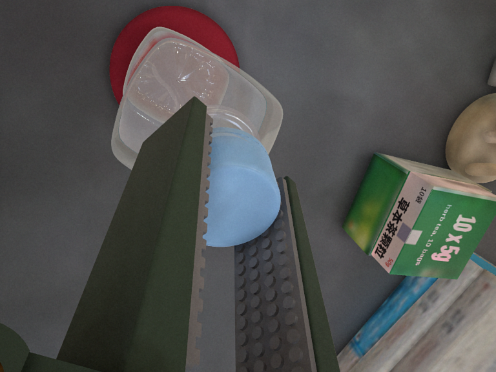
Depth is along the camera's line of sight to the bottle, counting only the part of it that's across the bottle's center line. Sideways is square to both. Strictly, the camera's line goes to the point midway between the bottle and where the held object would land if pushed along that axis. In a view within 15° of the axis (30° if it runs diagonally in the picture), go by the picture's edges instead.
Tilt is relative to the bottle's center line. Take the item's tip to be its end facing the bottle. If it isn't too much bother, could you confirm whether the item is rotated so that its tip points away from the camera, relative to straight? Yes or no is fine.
No
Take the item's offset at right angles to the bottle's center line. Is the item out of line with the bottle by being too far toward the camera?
No
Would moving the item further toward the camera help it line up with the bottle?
Yes
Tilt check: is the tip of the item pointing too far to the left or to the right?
right
